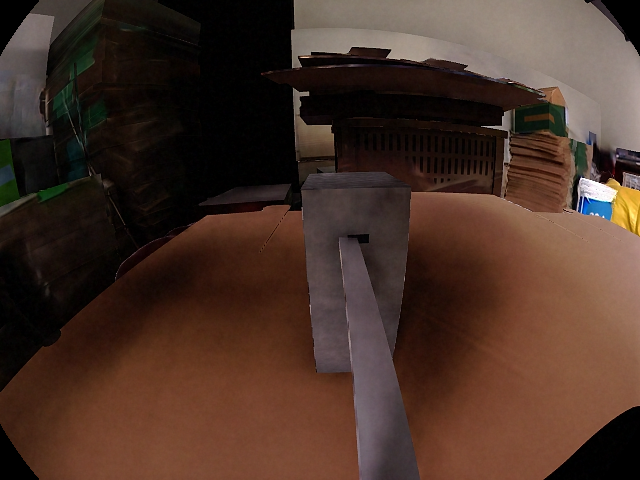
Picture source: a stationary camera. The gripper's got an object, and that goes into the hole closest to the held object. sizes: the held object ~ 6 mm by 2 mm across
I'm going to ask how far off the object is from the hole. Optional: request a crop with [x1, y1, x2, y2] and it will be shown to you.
[300, 210, 400, 310]
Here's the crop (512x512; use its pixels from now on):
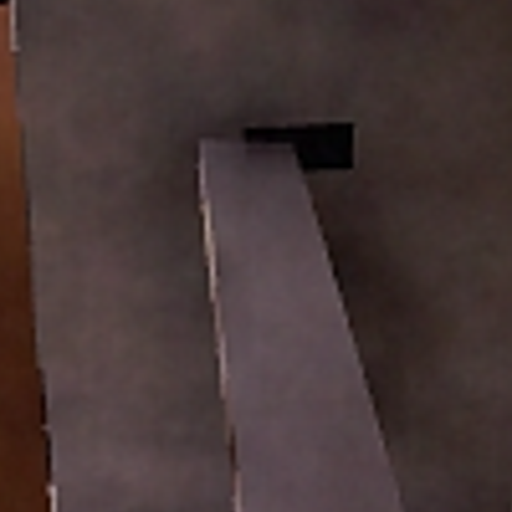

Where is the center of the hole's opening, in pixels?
[298, 148]

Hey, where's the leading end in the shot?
[245, 155]

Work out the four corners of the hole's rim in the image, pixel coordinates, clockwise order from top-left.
[243, 127], [354, 123], [353, 169], [244, 173]

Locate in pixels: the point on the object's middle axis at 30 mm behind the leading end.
[294, 397]

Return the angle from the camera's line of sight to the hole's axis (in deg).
22°

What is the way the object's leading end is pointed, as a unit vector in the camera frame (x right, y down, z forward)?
[0.03, -0.35, 0.94]

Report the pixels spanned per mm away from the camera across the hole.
14.3

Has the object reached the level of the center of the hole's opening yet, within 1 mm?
Yes

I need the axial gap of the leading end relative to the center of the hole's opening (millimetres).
0.2 mm

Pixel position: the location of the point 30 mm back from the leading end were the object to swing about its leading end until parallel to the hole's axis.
[292, 407]

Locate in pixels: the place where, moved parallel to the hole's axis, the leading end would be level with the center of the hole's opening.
[245, 154]

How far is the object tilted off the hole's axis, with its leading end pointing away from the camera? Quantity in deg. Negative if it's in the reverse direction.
1

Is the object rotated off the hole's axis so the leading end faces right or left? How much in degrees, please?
0°

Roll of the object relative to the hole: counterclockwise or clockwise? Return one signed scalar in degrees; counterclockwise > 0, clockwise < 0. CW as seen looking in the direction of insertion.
-3

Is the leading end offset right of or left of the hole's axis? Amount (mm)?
Left, 3.5 mm

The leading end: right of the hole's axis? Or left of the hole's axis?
Left
